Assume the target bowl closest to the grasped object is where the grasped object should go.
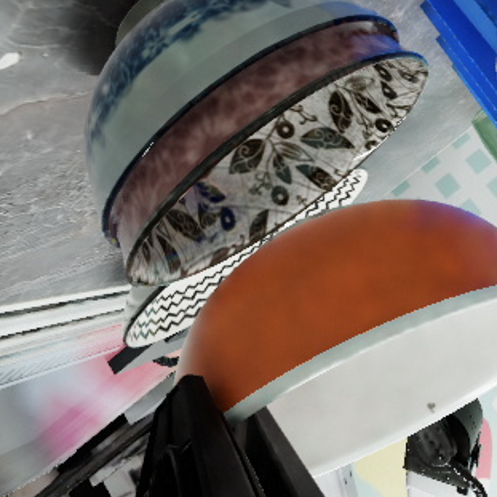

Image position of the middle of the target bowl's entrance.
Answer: (290, 177)
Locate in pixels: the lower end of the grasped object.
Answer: (321, 252)
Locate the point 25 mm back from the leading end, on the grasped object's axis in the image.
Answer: (352, 323)
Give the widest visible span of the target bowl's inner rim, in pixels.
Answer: 355 px
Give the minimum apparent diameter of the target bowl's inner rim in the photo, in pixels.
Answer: 92 px
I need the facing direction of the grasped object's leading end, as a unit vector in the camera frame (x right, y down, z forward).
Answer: [-0.38, -0.73, 0.57]
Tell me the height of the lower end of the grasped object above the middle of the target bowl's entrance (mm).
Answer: 26.0 mm
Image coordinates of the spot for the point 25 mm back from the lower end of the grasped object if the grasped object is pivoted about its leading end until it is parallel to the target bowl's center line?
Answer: (369, 318)
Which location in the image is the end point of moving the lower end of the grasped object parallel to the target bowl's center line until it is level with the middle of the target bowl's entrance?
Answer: (274, 187)
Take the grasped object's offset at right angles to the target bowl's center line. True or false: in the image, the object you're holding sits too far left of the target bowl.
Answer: True
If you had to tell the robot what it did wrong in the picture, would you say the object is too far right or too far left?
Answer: I'd say it's too far left.
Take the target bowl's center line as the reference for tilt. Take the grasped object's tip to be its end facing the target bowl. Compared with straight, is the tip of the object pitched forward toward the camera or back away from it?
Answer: The tip is pitched back away from the camera.
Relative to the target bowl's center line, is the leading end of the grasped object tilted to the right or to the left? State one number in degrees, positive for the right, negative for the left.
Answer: 11
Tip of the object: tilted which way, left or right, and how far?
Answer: 11° to the right
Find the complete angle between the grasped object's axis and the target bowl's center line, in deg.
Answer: 21°
